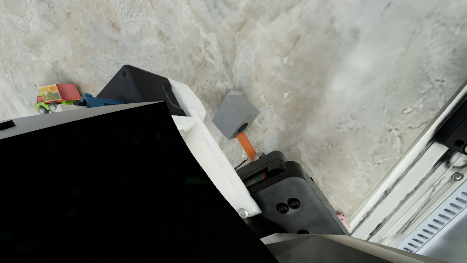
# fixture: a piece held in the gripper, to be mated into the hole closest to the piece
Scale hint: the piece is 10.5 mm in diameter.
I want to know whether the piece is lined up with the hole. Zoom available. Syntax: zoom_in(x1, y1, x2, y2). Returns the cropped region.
zoom_in(180, 80, 280, 180)
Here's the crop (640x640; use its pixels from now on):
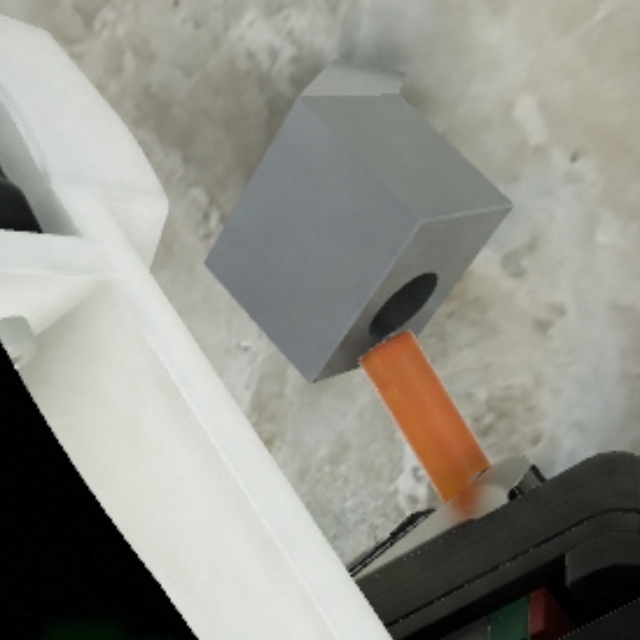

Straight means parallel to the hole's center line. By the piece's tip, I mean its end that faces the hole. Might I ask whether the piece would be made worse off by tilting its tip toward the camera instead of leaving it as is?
Yes

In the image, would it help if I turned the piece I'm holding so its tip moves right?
No

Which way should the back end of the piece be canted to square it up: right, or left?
It should be canted right.

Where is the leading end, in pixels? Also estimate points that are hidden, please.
(382, 342)

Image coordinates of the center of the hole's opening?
(403, 306)

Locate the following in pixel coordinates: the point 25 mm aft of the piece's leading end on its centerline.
(459, 469)

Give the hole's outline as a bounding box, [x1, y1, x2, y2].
[368, 272, 437, 338]

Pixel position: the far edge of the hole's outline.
(412, 317)

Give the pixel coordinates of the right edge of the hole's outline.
(436, 274)

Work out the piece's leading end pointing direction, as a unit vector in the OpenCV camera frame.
[-0.51, -0.85, 0.10]

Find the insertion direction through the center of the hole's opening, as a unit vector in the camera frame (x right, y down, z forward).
[-0.64, -0.69, 0.34]

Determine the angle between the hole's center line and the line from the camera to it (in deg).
71°

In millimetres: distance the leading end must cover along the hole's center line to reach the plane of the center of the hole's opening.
2.5 mm

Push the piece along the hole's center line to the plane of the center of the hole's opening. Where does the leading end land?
(373, 332)
